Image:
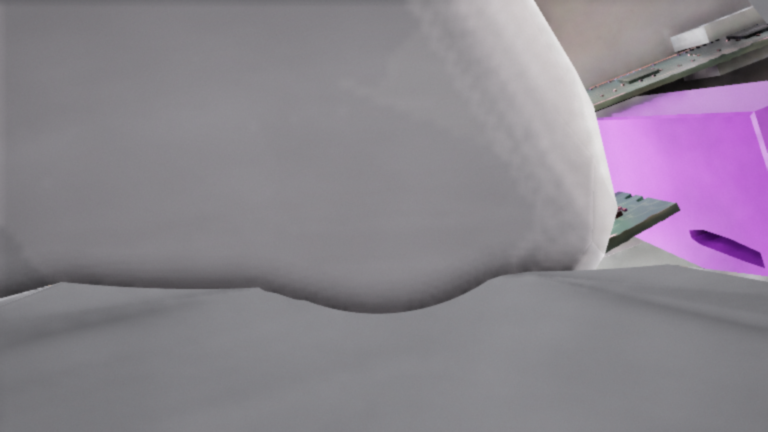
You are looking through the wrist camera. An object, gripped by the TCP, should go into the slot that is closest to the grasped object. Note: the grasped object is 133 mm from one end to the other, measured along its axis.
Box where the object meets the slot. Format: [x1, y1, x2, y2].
[518, 30, 768, 280]
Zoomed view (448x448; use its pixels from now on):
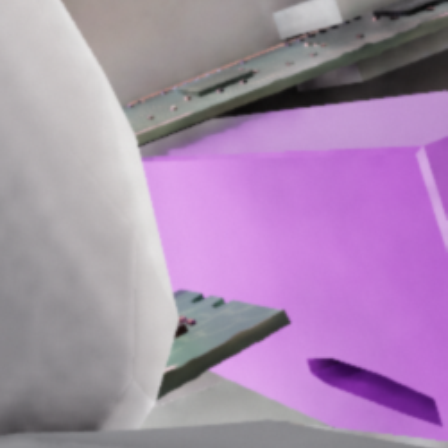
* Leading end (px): x=230, y=303
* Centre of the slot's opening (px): x=365, y=384
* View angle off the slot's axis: 70°
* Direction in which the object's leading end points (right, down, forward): [0.87, -0.49, -0.03]
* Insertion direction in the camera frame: [0.93, -0.36, -0.06]
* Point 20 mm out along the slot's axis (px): x=206, y=443
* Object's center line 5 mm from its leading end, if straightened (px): x=190, y=318
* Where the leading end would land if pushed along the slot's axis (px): x=325, y=267
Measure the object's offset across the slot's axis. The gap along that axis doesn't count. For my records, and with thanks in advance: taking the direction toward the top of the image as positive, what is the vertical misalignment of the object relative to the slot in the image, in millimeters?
+14.6 mm
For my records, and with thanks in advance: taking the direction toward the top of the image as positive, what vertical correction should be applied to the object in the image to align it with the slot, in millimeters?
-14.6 mm
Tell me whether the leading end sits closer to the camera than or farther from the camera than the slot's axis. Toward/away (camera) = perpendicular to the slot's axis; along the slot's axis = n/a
Closer
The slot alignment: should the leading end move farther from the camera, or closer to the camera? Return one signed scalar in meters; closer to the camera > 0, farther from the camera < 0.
-0.0035
